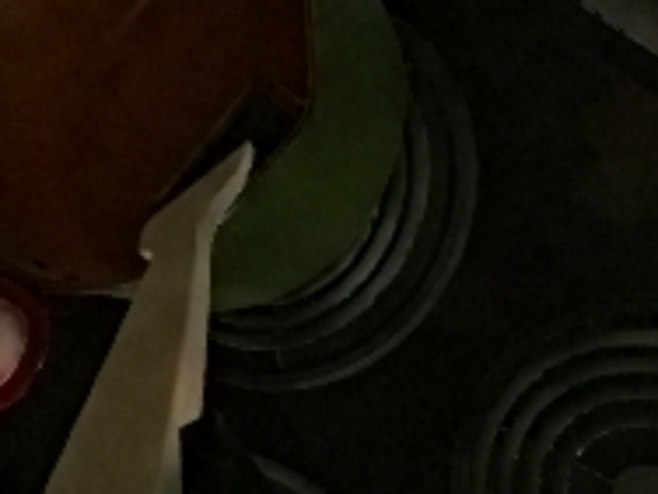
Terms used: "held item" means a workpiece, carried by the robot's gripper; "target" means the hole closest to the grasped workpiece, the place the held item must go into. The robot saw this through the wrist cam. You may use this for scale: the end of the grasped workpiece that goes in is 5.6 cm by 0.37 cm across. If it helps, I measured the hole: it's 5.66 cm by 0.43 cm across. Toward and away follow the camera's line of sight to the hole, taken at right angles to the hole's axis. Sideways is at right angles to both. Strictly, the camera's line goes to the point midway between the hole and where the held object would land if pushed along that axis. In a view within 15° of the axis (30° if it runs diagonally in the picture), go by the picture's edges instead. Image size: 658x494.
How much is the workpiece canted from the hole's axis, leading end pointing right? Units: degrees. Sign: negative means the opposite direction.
-1
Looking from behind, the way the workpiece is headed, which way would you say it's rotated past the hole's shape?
Clockwise.
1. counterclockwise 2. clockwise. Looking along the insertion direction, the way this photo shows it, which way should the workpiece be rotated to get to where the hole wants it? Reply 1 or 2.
1
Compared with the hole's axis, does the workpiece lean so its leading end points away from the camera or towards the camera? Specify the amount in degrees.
away, 10°
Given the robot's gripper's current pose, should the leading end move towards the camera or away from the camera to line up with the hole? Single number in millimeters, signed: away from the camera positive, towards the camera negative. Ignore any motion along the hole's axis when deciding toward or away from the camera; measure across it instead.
4.5
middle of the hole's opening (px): (211, 157)
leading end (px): (200, 181)
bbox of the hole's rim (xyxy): [173, 110, 250, 202]
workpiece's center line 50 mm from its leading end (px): (194, 203)
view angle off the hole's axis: 19°
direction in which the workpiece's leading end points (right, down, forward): [0.03, -0.28, 0.96]
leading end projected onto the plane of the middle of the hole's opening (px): (213, 148)
